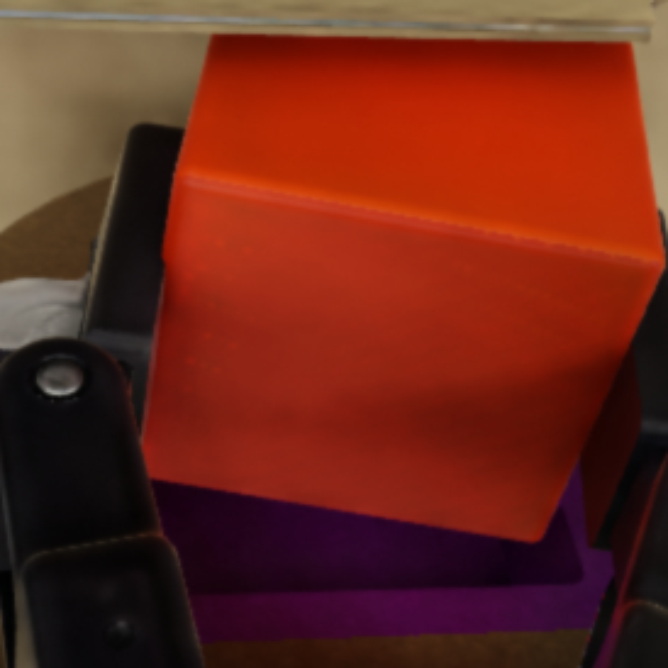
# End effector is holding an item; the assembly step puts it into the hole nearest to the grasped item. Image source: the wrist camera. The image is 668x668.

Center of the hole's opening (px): [341, 412]
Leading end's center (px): [351, 355]
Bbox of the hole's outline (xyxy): [132, 267, 587, 596]
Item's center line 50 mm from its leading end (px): [430, 65]
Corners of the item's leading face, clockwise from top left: [194, 193], [529, 254], [541, 550], [125, 480]
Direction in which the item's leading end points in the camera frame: [-0.19, 0.78, 0.60]
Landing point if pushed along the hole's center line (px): [345, 383]
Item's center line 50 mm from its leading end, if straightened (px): [422, 51]
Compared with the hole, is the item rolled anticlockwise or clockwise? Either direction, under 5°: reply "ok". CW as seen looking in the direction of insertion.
Clockwise
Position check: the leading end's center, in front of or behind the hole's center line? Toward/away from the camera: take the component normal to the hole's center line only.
Behind
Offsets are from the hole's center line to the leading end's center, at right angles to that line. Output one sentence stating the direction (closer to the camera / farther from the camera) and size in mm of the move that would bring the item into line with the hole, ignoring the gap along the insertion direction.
Move it 5.4 mm closer to the camera.
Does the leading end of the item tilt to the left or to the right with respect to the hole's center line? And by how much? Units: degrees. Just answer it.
Left, 1°
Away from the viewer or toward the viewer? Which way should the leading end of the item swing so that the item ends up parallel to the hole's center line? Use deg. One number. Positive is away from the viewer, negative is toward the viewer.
-3
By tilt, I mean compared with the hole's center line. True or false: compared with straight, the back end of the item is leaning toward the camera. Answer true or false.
true
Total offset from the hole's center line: 5.4 mm
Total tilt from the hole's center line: 3°
